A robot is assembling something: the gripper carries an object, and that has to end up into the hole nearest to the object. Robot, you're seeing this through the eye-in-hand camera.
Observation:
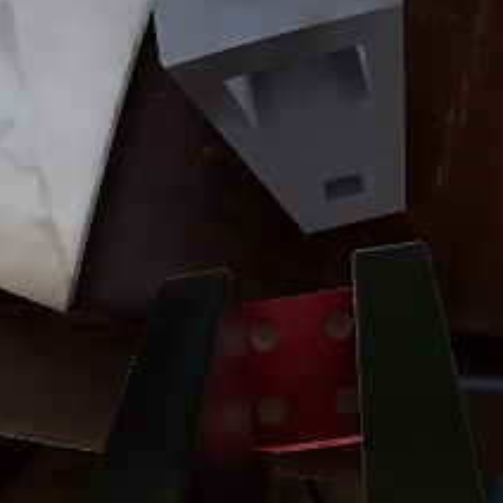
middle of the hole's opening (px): [304, 89]
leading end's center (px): [307, 311]
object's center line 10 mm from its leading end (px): [319, 400]
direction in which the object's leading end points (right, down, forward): [-0.12, -0.94, 0.33]
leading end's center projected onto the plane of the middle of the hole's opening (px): [261, 97]
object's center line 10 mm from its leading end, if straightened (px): [326, 399]

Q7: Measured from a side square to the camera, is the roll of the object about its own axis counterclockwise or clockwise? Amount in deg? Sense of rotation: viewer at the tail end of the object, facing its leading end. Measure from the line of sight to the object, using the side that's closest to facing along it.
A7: counterclockwise, 8 degrees

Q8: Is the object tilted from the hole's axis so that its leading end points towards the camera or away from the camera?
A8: away

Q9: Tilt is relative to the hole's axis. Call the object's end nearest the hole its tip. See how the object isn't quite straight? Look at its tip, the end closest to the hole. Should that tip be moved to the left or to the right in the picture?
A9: Left

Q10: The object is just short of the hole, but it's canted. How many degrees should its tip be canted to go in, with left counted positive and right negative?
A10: +4°
